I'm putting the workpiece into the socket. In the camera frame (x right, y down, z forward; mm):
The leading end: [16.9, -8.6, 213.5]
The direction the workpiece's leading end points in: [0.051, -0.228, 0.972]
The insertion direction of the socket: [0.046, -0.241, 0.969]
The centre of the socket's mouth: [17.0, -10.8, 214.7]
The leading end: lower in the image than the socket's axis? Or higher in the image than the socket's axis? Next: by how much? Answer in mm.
Lower, 2 mm
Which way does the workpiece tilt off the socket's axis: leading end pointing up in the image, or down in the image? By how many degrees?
Down, 0.7 deg
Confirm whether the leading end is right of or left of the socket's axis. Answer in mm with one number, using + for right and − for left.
0
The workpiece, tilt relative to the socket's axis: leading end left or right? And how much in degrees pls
Right, 0.2 deg
